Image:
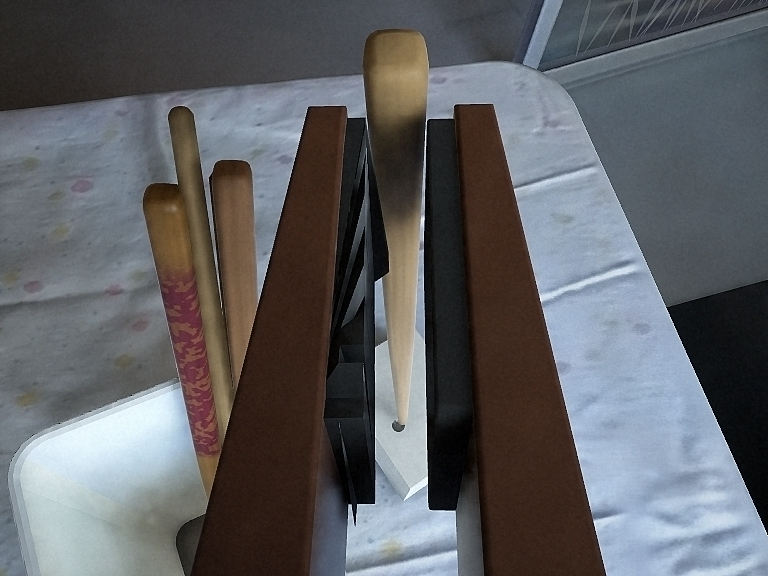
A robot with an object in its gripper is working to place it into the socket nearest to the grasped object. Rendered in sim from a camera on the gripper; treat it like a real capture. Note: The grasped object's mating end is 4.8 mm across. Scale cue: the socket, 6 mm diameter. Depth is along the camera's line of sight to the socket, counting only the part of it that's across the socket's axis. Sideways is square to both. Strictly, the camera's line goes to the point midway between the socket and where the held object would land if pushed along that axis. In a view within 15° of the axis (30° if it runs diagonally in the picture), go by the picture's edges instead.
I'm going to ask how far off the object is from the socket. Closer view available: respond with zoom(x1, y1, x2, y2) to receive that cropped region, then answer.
zoom(340, 370, 440, 470)
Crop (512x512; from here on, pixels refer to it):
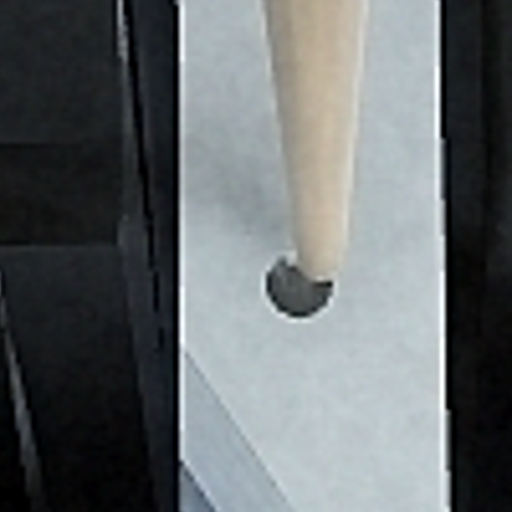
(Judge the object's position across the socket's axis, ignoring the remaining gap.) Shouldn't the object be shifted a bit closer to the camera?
Yes
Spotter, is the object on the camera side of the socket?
No
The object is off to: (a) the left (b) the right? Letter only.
b
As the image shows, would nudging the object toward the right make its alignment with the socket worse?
Yes
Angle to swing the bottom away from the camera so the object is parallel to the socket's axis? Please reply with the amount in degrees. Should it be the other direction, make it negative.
-8
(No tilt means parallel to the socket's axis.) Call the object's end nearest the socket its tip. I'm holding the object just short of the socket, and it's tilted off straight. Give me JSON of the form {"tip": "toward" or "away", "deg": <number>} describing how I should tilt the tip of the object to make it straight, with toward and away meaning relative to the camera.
{"tip": "toward", "deg": 8}
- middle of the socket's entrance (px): (299, 284)
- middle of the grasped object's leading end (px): (320, 257)
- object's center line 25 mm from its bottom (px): (319, 210)
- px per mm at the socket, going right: 11.2
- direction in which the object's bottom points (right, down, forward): [0.03, 0.35, 0.94]
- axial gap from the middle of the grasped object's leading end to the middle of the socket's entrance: 3.3 mm
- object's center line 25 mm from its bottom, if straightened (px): (349, 178)
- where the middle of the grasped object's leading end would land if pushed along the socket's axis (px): (317, 267)
